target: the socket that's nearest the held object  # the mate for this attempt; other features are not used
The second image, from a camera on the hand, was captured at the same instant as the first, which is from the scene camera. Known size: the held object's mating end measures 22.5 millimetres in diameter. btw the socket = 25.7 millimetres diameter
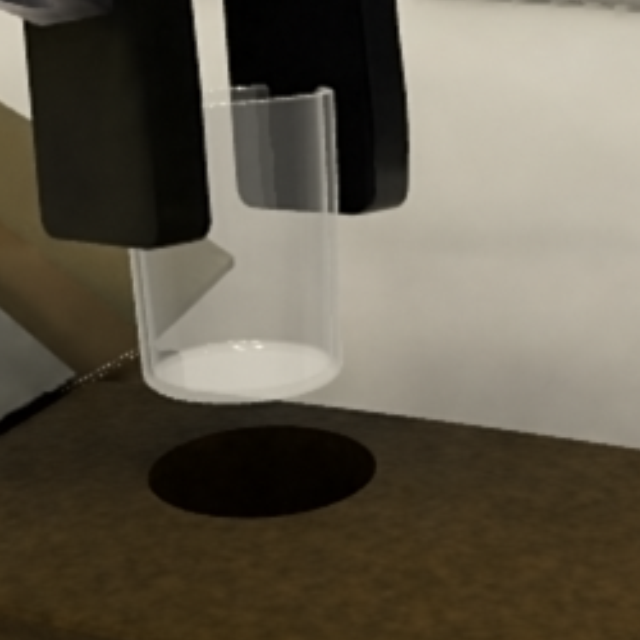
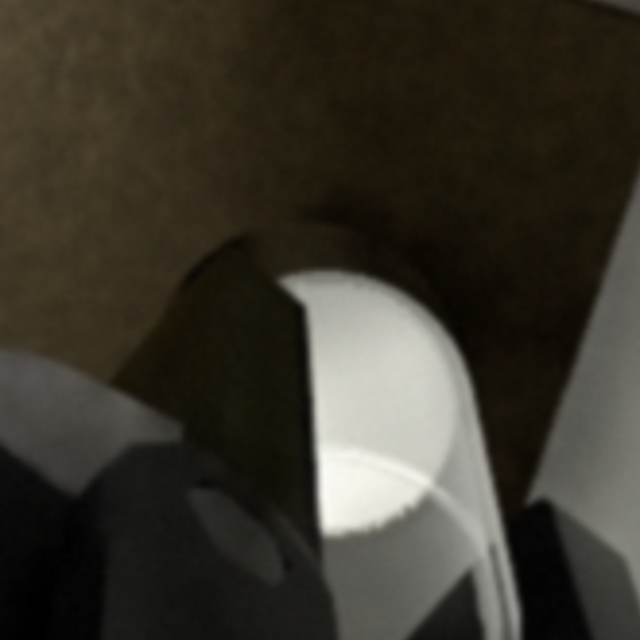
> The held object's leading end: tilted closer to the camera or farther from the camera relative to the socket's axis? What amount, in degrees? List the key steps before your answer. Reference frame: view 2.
If it were straight, the held object would be seen about 24° from end-on
It's seen about 24° from end-on
Its rear end leans 24 - 24 = 0°
Answer: 0°
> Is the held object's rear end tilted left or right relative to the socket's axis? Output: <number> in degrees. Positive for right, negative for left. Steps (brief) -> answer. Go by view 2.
Leading end at [328, 406]
20 mm back along its center line: [326, 537]
If it were straight, that would be at [310, 534]
The difference has a component of 16.4 px right
At about 15.39 px/mm, that's 16.4 / 15.39 = 1.1 mm
Its rear end leans asin(1.1 / 20) = 3° that way, so its leading end points left
Answer: 3
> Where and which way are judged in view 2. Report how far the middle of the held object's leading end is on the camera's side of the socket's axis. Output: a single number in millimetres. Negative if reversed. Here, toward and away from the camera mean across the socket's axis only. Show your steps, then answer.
View 2: leading end at [328, 406], socket at [307, 374]
View 1: leading end at [243, 375], socket at [261, 468]
Let g be the gap along the axis, d the offset away from view 2's camera, and s the offset to the right in view 2
s ≈ 2.0 mm
In view 2 it looks 2.0 mm out along the axis: 0.39 g + 0.92 d - 0.02 s = 2.0
In view 1 it looks 10.4 mm out along the axis: 0.92 g - 0.14 d + 0.37 s = 10.4
Solving: g = 10.2 mm, d = -2.1 mm
Answer: 2.1
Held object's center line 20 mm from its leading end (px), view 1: [231, 197]
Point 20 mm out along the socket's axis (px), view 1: [248, 296]
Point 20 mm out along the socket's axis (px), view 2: [288, 486]
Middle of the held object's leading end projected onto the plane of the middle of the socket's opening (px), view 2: [335, 354]
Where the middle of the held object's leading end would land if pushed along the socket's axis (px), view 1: [249, 459]
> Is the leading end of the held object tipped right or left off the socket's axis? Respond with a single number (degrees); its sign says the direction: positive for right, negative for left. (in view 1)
-1
